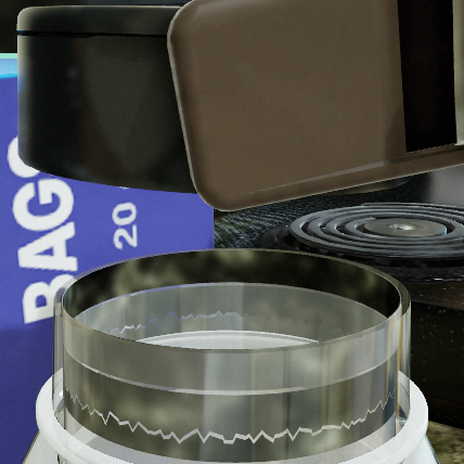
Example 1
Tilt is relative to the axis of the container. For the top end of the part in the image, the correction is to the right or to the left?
left
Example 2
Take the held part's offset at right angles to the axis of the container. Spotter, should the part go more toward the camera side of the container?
Yes
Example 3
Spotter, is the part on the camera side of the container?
No
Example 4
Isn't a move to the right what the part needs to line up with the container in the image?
Yes
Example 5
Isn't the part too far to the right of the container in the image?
No
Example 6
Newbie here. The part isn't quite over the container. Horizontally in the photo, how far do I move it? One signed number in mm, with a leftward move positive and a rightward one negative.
-2.4 mm
